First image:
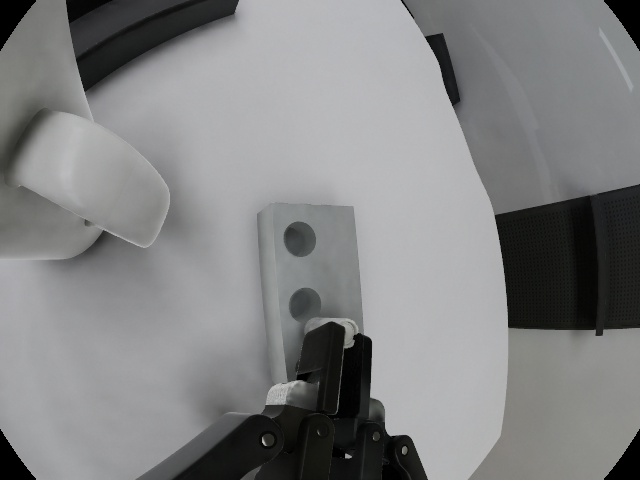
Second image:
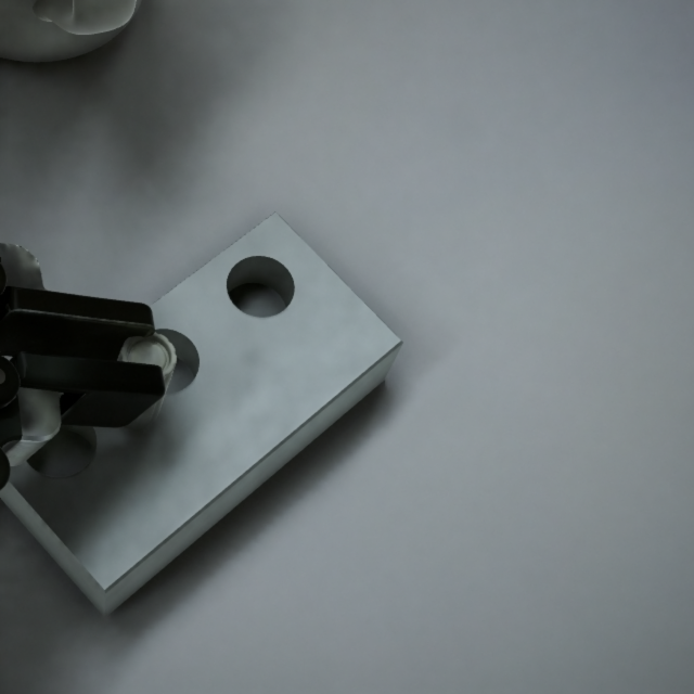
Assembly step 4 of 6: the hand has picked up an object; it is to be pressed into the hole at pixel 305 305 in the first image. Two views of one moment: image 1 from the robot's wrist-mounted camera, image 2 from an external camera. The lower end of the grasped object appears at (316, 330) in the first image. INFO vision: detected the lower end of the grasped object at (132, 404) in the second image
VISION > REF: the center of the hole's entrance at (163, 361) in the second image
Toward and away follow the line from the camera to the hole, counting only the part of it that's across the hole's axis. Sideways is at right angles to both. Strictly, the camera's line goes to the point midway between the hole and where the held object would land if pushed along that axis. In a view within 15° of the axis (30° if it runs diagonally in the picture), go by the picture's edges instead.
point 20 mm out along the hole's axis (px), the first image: (325, 309)
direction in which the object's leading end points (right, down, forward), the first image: [-0.49, 0.25, 0.83]
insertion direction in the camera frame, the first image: [-0.49, 0.12, 0.86]
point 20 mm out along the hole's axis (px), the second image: (167, 330)
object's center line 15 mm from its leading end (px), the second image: (141, 378)
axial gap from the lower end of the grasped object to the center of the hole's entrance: 1.2 mm
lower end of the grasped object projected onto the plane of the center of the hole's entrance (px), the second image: (132, 405)
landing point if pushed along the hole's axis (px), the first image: (315, 330)
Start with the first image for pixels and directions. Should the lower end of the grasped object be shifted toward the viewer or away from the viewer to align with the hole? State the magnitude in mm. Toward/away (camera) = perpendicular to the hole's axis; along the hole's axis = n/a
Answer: 9.9 mm toward
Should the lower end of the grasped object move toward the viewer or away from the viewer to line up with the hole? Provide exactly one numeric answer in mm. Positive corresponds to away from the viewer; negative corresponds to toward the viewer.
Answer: -9.9
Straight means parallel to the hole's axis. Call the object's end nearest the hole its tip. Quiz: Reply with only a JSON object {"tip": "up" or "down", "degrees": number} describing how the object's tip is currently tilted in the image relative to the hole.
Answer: {"tip": "down", "degrees": 8}
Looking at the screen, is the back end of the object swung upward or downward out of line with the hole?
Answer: upward
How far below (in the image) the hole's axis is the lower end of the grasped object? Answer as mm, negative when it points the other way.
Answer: 11.0
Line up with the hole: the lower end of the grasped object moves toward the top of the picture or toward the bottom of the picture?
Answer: up
